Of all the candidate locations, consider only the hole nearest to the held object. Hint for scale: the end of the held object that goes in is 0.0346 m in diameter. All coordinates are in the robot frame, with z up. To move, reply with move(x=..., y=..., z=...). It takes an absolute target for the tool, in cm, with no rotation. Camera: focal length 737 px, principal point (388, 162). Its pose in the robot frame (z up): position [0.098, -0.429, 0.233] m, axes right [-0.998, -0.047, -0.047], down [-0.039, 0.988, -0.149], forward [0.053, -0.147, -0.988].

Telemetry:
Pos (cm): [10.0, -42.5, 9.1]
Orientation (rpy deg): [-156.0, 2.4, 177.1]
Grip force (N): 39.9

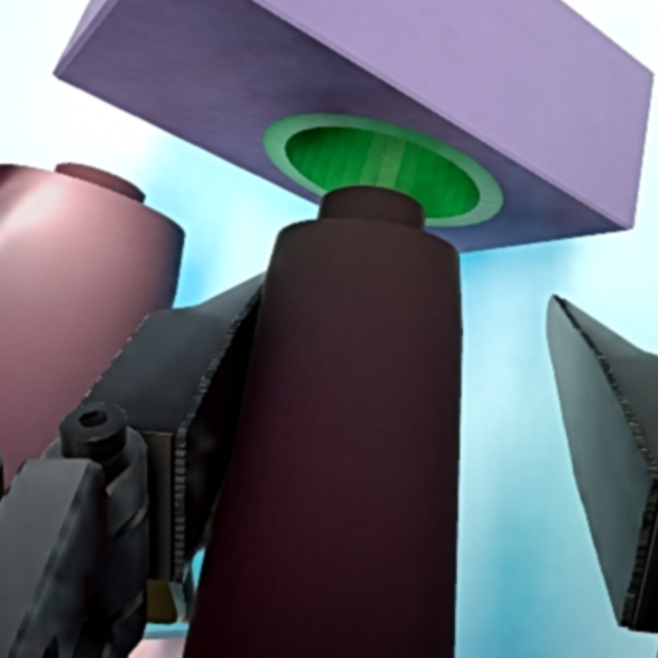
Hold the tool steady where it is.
move(x=10.0, y=-42.5, z=9.1)
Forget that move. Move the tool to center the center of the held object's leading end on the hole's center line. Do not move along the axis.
move(x=10.0, y=-42.5, z=9.1)
